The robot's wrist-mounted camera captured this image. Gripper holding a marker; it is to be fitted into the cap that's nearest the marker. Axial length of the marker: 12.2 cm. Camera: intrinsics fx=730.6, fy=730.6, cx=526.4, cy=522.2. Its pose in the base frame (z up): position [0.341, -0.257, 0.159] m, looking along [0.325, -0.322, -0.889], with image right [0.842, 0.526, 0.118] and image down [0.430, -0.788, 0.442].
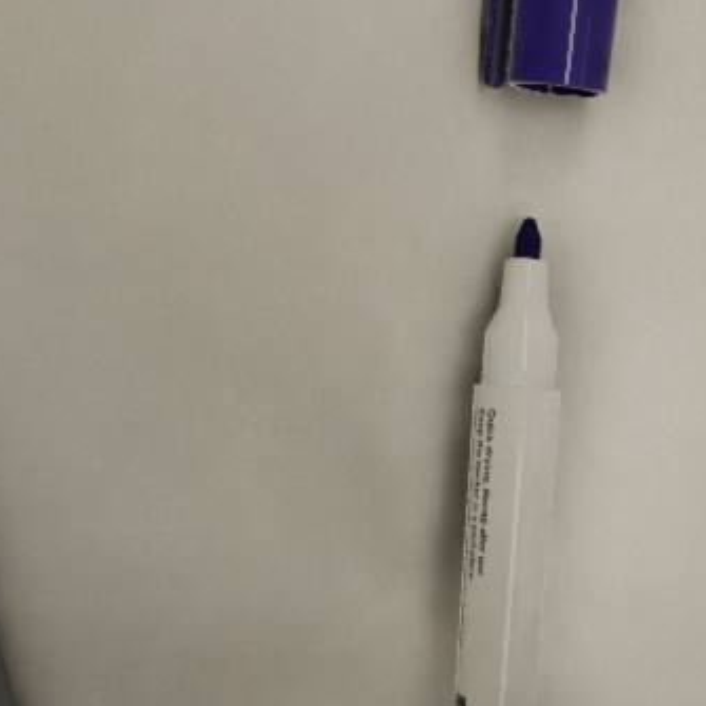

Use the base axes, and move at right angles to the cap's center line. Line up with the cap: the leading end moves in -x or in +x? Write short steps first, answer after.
Move right ≈ 2.3 mm, along [0.89, 0.43, 0.14]
Move away from the camera ≈ -0.3 mm, along [0.12, 0.06, -0.99]
x: 2.3 × 0.89 + -0.3 × 0.12 = 2.0 mm
So: +x
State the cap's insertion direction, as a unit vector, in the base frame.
[-0.44, 0.90, 0.00]
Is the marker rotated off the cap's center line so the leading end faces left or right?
Left
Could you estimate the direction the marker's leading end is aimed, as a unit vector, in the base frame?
[-0.40, 0.86, -0.31]
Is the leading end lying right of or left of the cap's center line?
Left
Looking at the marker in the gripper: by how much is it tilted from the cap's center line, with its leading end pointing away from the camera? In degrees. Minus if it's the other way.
+18
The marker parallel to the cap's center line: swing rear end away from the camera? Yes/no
Yes
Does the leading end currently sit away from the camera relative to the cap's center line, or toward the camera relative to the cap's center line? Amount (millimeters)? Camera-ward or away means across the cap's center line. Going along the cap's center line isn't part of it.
Can't tell exactly from this view: somewhere between 9.0 mm toward and 5.0 mm away. I'd look again from closer, or from another side.
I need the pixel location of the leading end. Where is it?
[530, 216]
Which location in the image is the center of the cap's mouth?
[557, 89]
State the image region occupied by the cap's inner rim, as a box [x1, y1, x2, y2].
[515, 83, 599, 96]
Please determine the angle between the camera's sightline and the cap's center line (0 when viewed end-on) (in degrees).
85°
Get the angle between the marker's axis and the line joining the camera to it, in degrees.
75°
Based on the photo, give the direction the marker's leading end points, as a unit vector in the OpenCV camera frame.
[0.07, -0.99, -0.13]
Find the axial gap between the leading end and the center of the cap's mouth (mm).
18.7 mm
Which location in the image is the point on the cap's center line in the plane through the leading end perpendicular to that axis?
[543, 218]
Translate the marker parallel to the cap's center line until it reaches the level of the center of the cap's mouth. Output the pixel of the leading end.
[542, 88]
